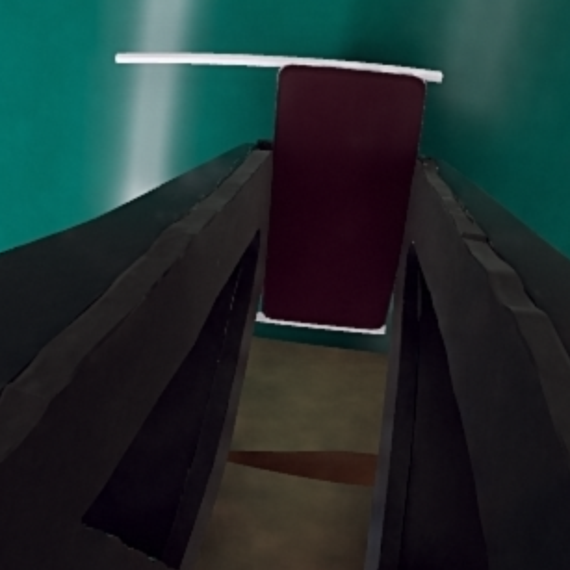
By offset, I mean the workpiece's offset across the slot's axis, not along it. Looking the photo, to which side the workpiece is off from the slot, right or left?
Left
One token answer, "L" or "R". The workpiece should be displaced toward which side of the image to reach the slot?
R
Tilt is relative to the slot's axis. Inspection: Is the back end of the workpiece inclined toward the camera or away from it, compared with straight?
The back end is inclined 12° away from the camera.
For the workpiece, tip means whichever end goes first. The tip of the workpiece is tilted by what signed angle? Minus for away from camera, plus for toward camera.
+12°
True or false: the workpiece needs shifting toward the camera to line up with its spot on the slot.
True
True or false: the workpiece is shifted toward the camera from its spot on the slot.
False
